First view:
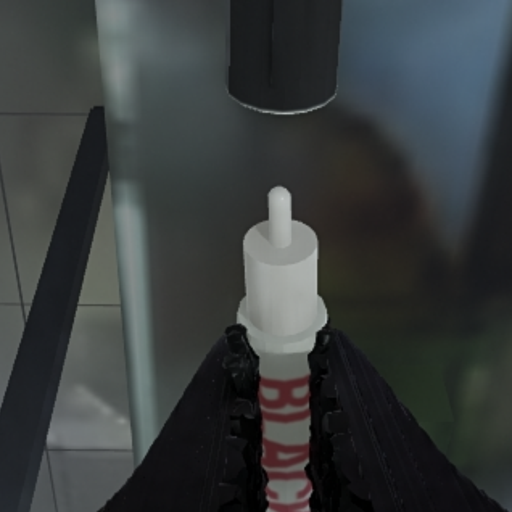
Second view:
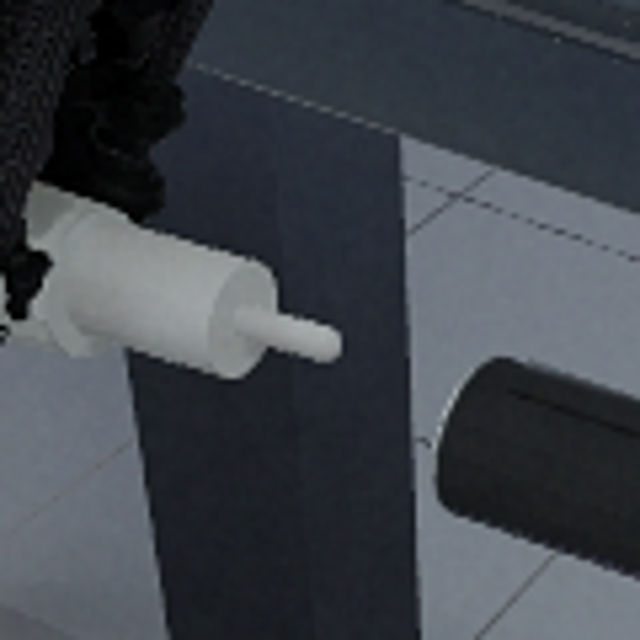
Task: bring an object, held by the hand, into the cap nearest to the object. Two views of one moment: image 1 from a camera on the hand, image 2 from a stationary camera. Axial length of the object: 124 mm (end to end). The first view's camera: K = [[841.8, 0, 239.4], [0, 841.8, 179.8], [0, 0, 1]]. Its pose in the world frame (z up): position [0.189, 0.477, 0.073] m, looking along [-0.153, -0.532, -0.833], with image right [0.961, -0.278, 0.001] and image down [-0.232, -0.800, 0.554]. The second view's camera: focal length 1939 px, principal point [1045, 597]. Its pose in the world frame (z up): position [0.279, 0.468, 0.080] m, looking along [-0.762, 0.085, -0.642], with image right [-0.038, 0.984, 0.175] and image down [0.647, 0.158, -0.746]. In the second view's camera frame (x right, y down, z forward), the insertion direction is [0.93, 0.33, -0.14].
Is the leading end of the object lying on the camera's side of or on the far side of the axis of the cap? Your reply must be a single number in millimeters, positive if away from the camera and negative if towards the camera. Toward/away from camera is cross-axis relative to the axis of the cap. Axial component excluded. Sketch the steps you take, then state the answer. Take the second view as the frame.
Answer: The second view: leading end at [339, 349], cap at [474, 432]
The first view: leading end at [279, 188], cap at [281, 88]
Let g be the gap along the axis, d the offset away from the second view's camera, and s the offset downward in the second view
s ≈ -2.0 mm
In the second view it looks 9.2 mm out along the axis: 0.91 g - 0.43 d = 9.2
In the first view it looks 0.2 mm across the axis (right is positive): -0.79 d + 0.61 s = 0.2
Solving: g = 9.3 mm, d = -1.8 mm
=> -1.8
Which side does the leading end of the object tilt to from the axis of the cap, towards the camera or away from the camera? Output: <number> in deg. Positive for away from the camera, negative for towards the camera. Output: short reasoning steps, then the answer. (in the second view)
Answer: Leading end at [339, 349]
10 mm back along its center line: [193, 305]
If it were straight, that would be at [198, 298]
The difference has a component of 2.9 px towards the camera
At about 9.65 px/mm, that's 2.9 / 9.65 = 0.3 mm
Its tail end leans asin(0.3 / 10) = 2° that way, so its leading end points away from the camera
=> 2
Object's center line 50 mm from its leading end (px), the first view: [286, 500]
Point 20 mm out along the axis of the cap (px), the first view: [273, 257]
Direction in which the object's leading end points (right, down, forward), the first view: [-0.05, -0.82, -0.57]
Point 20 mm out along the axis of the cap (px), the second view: [194, 331]
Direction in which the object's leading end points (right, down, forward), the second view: [0.95, 0.29, -0.11]
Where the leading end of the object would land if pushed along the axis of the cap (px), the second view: [473, 397]
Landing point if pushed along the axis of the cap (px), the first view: [282, 102]
